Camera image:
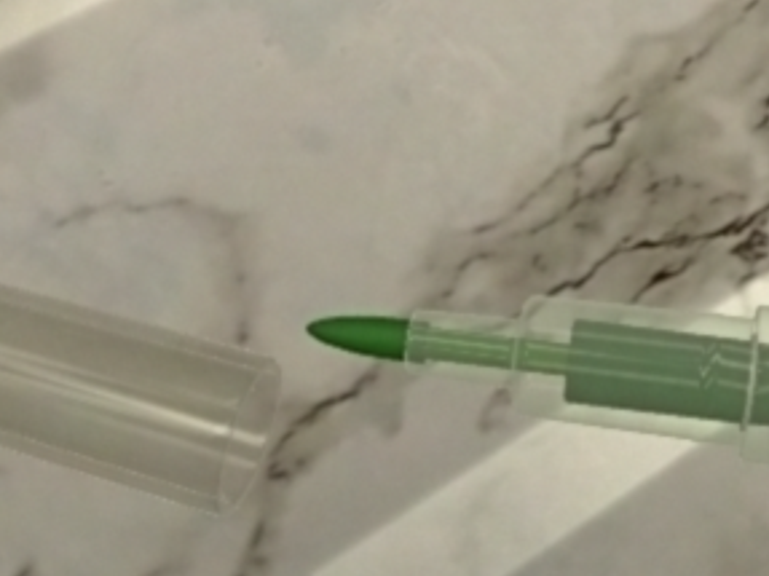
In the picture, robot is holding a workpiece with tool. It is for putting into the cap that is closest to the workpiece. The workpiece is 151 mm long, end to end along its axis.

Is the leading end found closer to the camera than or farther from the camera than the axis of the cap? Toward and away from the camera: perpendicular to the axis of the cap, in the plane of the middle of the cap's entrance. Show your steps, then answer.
Leading end at (305, 328), cap at (250, 437)
Gap along the axis ≈ 2.4 mm
Pushed straight in, it lands at (267, 316)
Its miss has a component of 20.4 px closer to the camera
Scale that way ≈ 4.0 px/mm
Offset = 20.4 / 4.0 = 5.1 mm
So: Closer
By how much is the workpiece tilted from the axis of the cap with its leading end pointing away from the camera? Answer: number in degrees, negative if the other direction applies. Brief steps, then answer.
If it were straight, the workpiece would be seen about 77° from end-on
It's seen about 80° from end-on
Its rear end leans 80 - 77 = 3° farther from the camera, so its leading end points closer to the camera
So: -3
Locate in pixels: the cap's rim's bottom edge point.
(229, 503)
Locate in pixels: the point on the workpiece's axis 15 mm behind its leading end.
(553, 358)
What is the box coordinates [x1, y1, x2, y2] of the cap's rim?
[223, 372, 275, 503]
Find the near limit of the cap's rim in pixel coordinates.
(233, 434)
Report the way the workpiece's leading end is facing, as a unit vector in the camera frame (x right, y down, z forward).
[-0.99, -0.12, -0.08]
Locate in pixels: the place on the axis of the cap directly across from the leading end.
(286, 448)
